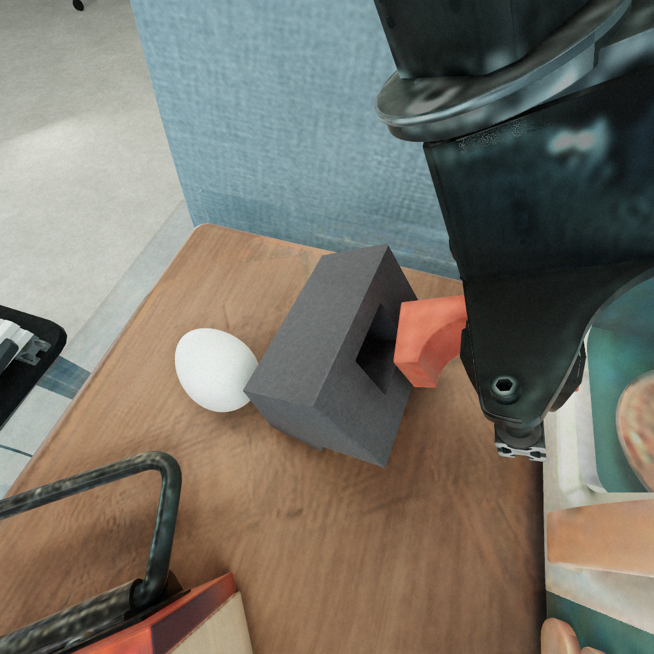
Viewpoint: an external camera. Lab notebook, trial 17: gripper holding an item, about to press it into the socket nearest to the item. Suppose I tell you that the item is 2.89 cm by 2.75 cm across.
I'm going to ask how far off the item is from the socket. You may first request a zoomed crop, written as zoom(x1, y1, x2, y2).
zoom(290, 250, 490, 450)
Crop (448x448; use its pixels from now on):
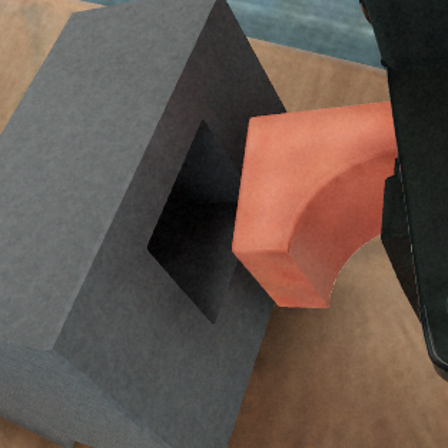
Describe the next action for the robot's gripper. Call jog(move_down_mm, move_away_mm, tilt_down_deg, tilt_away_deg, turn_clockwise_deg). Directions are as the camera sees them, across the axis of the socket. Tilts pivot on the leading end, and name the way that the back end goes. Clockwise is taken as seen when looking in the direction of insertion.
jog(2.4, -9.5, 5, -8, 8)
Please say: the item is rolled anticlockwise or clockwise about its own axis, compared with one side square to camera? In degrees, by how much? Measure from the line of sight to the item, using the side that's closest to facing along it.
clockwise, 28 degrees
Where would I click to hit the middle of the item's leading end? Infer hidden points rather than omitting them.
[263, 214]
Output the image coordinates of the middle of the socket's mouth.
[208, 223]
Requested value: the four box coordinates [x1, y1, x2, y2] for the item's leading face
[229, 115, 290, 307]
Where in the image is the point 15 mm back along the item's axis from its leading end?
[341, 210]
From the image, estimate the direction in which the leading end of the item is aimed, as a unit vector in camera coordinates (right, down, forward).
[-0.84, 0.07, 0.54]
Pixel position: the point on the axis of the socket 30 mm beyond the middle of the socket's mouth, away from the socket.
[363, 233]
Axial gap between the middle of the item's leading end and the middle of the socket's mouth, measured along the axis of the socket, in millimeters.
6.7 mm
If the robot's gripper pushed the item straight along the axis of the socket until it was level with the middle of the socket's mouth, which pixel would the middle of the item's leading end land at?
[233, 212]
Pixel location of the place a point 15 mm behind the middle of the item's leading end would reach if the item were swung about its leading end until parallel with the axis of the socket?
[337, 217]
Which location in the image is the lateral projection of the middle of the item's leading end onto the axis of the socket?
[239, 225]
